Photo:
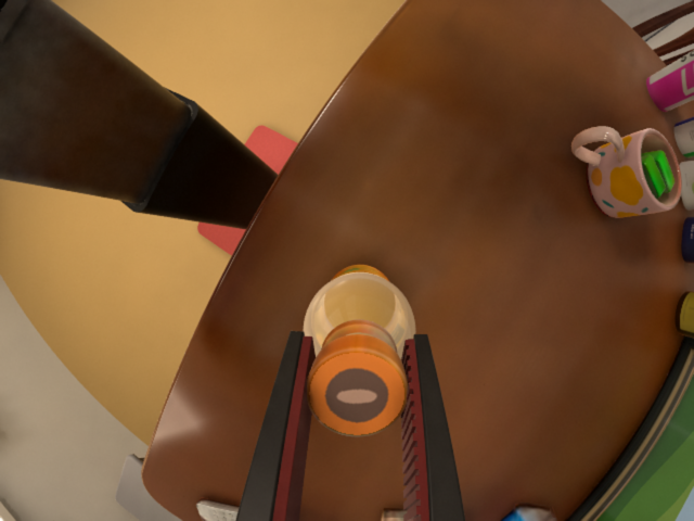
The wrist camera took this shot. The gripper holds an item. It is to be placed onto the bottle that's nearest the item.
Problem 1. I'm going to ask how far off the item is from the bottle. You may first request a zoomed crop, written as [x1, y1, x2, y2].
[250, 310, 410, 470]
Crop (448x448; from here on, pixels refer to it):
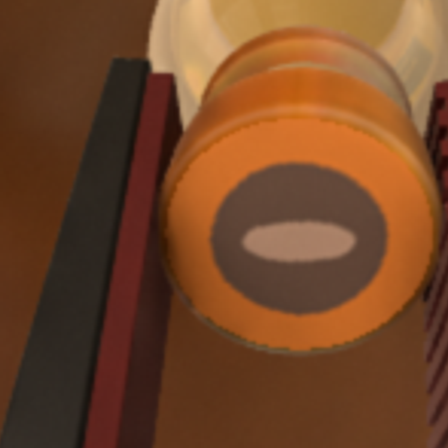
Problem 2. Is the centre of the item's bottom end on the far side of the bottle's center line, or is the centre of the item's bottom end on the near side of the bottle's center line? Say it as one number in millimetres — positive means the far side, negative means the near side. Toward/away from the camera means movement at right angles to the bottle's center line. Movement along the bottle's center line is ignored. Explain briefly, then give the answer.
Leading end at (301,191), bottle at (305,142)
Gap along the axis ≈ 28.8 mm
Pushed straight on, it lands at (302,116)
Its miss has a component of 25.6 px to the near side
Scale that way ≈ 6.01 px/mm
Offset = 25.6 / 6.01 = 4.3 mm
Answer: -4.3
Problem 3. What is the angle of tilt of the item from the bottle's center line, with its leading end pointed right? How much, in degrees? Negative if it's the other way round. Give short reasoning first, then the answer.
Leading end at (301,191)
10 mm back along its center line: (299,227)
If it were straight, that would be at (300,226)
The difference has a component of 1.0 px left
At about 8.94 px/mm, that's 1.0 / 8.94 = 0.1 mm
Its rear end leans asin(0.1 / 10) = 1° that way, so its leading end points right
Answer: 1
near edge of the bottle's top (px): (306,39)
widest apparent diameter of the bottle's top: 212 px
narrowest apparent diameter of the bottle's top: 195 px
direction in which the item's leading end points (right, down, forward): [0.05, -0.05, 1.00]
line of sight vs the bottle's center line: 21 deg
